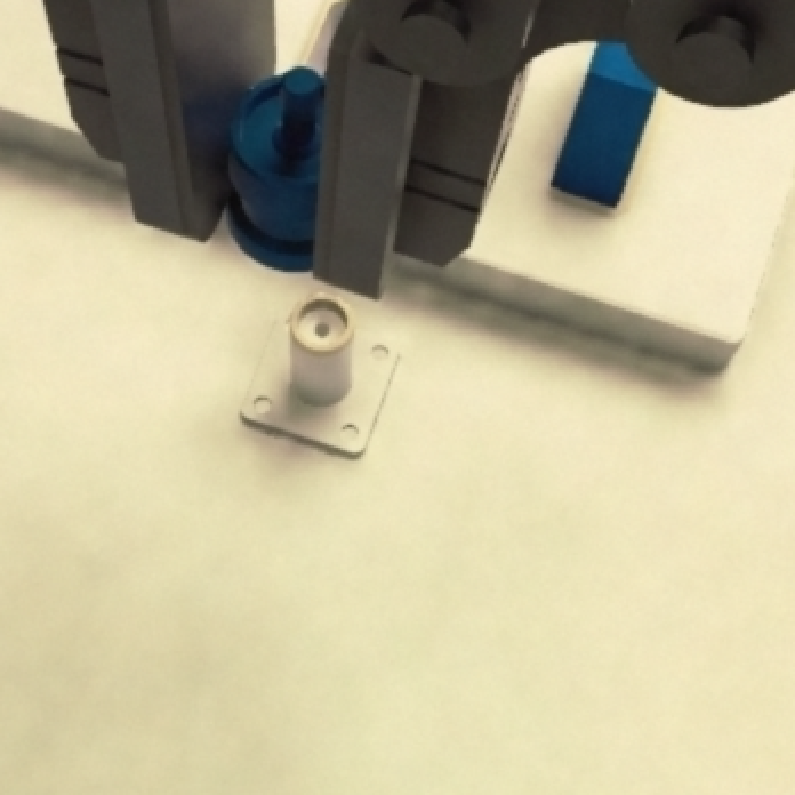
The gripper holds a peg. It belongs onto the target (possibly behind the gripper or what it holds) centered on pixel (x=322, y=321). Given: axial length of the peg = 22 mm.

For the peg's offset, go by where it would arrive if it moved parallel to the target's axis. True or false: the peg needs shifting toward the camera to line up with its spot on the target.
False
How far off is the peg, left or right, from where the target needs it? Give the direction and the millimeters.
4 mm left
